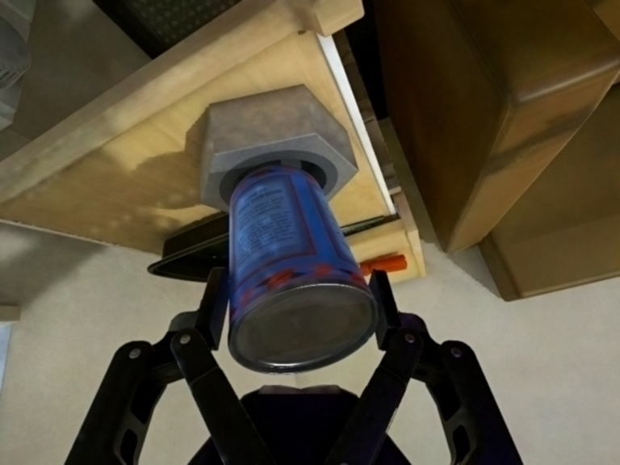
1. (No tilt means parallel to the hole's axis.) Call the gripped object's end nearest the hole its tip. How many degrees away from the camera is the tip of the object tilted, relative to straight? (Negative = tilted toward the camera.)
29.1°
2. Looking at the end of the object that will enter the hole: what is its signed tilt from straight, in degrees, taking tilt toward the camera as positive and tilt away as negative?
-29.1°
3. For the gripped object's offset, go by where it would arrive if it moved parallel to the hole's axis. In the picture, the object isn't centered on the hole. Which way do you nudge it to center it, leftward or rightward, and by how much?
Rightward, 5 mm
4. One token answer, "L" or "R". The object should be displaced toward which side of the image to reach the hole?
R
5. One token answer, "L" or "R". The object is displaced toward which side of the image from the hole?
L
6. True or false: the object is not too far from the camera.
True
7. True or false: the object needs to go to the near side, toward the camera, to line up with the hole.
False
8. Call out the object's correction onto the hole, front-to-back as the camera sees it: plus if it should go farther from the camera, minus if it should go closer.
+7 mm
